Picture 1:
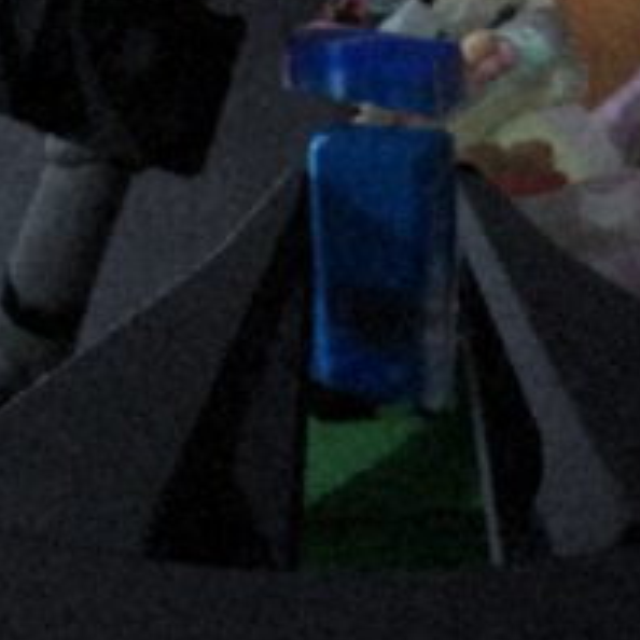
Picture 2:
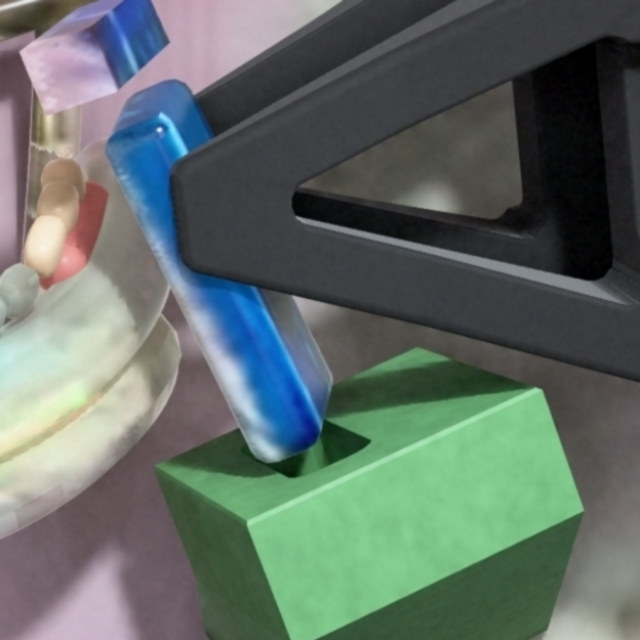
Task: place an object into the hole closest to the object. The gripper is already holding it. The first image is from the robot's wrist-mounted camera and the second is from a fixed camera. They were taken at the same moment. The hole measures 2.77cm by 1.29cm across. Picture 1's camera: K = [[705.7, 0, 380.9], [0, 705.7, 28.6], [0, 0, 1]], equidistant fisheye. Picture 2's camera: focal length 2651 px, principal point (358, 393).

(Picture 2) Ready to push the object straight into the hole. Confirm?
No. Turn the object 27 deg counterclockwise, as seen from its back end. Then guide it straight in.

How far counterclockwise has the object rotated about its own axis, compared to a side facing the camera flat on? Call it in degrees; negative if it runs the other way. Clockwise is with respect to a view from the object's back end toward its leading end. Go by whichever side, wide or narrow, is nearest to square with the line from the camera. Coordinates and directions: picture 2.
-13

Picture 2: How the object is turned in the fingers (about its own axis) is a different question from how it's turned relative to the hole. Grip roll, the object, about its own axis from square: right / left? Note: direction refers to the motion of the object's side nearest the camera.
left
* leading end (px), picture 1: (383, 387)
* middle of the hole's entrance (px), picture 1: (381, 395)
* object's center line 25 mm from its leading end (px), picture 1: (387, 281)
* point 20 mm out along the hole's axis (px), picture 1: (386, 316)
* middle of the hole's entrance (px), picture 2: (303, 445)
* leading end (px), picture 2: (298, 431)
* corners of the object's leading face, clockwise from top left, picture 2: (278, 412), (337, 392), (321, 451), (259, 472)
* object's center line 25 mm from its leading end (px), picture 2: (232, 271)
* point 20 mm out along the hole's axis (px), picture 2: (254, 316)
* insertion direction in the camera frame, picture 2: [0.33, 0.91, 0.26]
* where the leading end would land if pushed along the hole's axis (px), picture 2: (303, 445)
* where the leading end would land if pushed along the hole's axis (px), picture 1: (382, 395)
